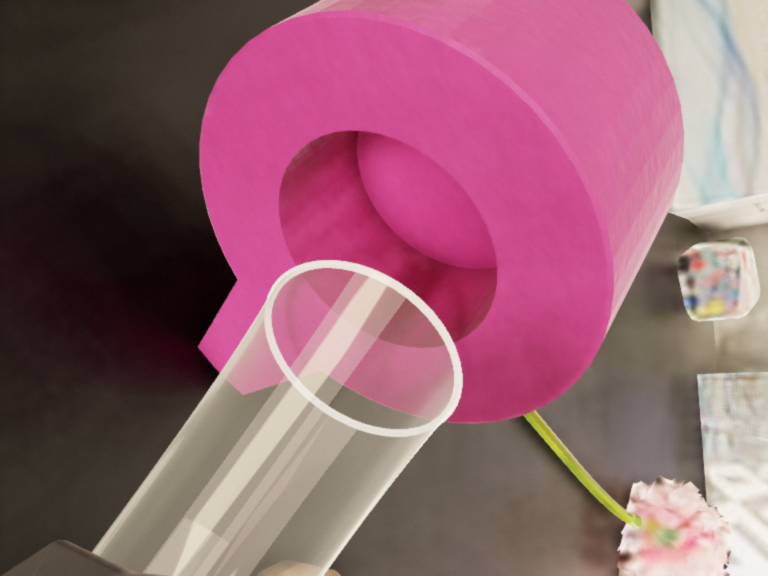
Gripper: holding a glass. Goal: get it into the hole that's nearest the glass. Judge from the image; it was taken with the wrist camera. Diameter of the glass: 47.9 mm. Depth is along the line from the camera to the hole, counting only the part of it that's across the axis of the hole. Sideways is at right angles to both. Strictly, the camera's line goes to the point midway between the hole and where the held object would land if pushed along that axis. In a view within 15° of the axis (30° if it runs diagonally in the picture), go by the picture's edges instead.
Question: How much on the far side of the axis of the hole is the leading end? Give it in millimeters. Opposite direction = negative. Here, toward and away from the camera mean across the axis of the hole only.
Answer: 20.6
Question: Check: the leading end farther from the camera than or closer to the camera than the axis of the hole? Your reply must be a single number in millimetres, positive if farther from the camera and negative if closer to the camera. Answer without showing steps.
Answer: 20.6
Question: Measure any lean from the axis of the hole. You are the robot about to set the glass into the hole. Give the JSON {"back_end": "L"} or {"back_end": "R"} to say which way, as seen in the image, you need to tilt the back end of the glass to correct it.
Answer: {"back_end": "L"}
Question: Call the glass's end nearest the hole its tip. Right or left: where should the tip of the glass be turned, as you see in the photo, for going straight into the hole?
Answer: right
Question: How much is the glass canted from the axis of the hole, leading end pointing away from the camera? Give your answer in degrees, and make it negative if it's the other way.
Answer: 3
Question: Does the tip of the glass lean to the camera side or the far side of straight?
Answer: It leans to the far side, by 3°.
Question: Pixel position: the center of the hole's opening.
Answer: (381, 247)
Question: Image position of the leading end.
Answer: (360, 351)
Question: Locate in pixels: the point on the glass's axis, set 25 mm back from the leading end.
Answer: (304, 429)
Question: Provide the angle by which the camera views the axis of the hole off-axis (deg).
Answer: 45
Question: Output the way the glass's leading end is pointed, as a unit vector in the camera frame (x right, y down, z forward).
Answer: [0.42, -0.55, 0.72]
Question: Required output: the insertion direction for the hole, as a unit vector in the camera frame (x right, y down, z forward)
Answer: [0.49, -0.54, 0.68]
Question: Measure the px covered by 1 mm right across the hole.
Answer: 4.8
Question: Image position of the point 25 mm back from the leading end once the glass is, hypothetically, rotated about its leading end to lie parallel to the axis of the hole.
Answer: (296, 427)
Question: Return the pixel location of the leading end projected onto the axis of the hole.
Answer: (362, 266)
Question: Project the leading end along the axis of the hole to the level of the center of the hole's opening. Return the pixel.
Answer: (377, 331)
